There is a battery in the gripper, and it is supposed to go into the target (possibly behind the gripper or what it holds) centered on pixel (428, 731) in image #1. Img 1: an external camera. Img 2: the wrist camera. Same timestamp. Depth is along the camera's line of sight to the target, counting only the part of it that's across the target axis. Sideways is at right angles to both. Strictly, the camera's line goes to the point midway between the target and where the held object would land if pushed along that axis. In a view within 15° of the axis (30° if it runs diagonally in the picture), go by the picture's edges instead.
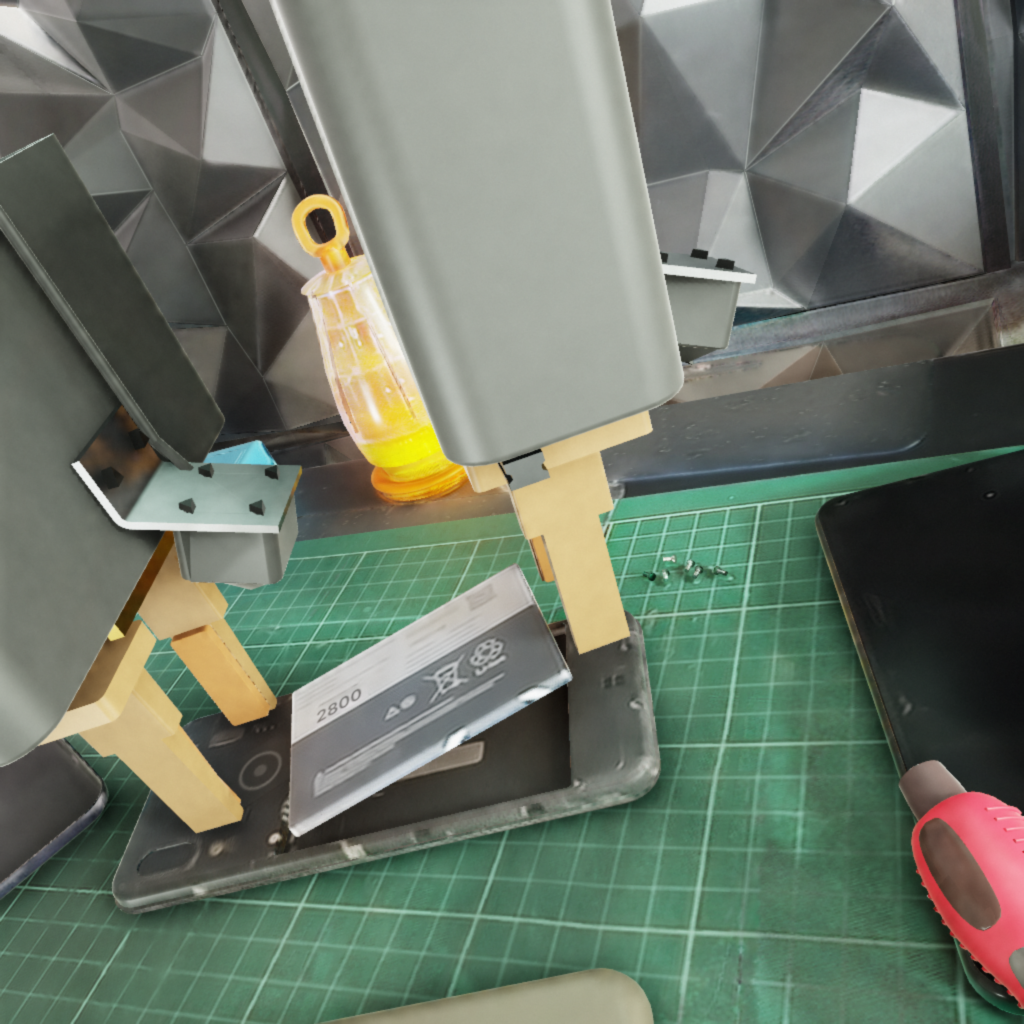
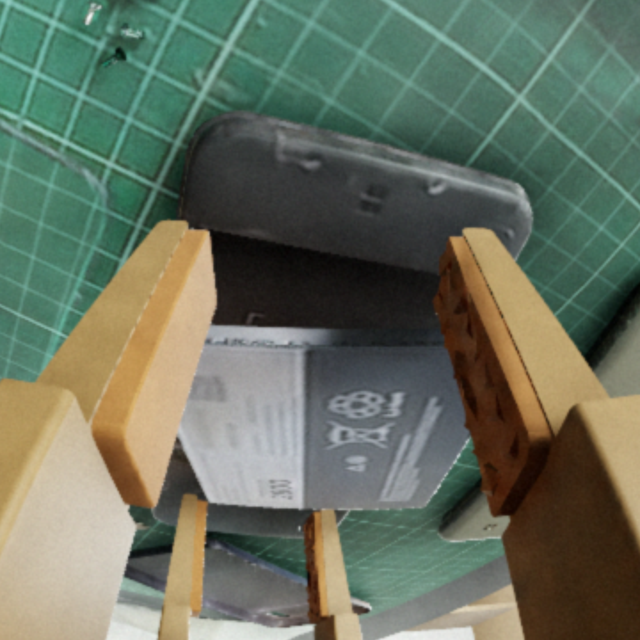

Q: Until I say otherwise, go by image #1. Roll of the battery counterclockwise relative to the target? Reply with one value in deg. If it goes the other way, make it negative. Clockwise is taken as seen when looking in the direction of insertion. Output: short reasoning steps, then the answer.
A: Across its leading end, its midline runs from (297, 763) to (548, 618)
Matched to the target, that would run from (301, 740) to (551, 639)
So it's rolled about 14° counterclockwise
=> 14
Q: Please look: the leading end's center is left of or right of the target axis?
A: right
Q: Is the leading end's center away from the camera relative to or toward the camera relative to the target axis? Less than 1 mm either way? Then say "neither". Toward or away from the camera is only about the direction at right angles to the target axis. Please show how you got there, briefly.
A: Image #1: leading end at (421, 691), target at (428, 731)
Image #2: leading end at (322, 438), target at (302, 392)
Let g be the gap along the axis, d the offset away from image #1's camera, and s the offset to the right in image #1
s ≈ 3.5 mm
In image #1 it looks 9.8 mm out along the axis: 0.77 g + 0.63 d - 0.01 s = 9.8
In image #2 it looks 3.6 mm across the axis (right is positive): -0.99 d - 0.14 s = 3.6
Solving: g = 16.2 mm, d = -4.1 mm
=> toward
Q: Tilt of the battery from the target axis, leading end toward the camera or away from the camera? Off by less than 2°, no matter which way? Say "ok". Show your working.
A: If it were straight, the battery would be seen about 53° from end-on
It's seen about 59° from end-on
Its back end leans 59 - 53 = 6° away from the camera, so its leading end points toward the camera
=> toward
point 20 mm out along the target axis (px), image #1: (399, 679)
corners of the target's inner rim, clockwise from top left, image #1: (316, 688), (565, 621), (572, 786), (271, 856)
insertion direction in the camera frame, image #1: [0.34, 0.79, 0.50]
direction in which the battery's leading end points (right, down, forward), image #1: [0.48, 0.77, 0.43]
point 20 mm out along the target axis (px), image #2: (307, 464)
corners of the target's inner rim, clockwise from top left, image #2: (190, 224), (496, 283), (368, 481), (161, 459)
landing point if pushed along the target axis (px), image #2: (317, 380)
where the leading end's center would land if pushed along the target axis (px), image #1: (444, 733)
